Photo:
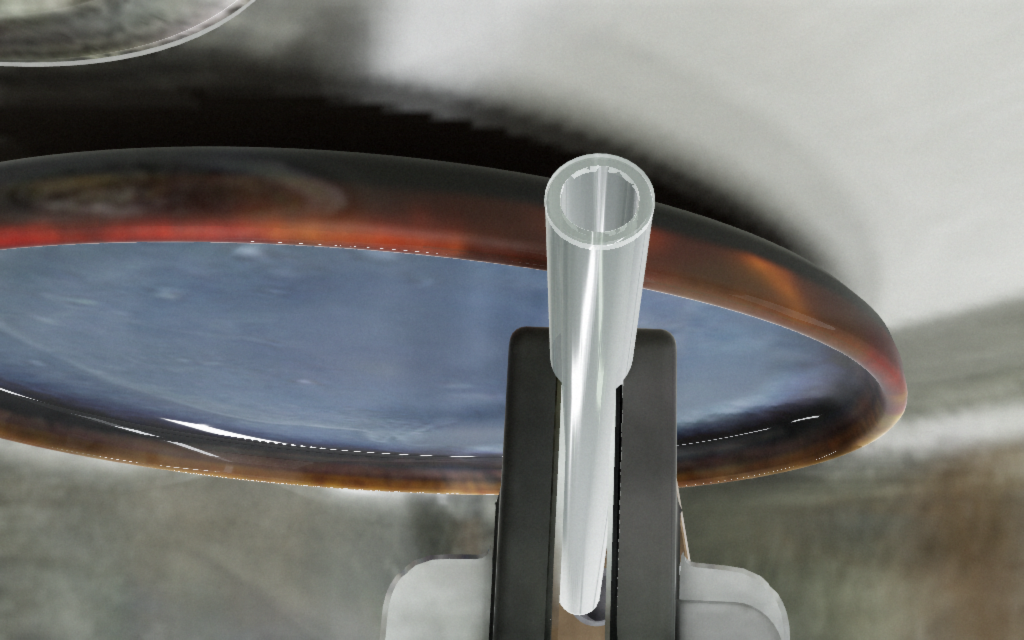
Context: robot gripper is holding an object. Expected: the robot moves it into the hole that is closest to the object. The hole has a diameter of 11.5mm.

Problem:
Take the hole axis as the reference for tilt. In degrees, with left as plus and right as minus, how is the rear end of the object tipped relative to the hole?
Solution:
-9°
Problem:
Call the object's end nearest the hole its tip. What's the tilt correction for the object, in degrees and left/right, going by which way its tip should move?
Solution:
9° right
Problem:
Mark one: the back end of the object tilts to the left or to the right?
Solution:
right
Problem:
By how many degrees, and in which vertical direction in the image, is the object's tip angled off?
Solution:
9° down
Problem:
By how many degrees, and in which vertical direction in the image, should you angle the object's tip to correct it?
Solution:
9° up
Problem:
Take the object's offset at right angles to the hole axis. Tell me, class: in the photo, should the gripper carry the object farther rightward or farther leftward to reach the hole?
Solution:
It should carry it farther rightward.
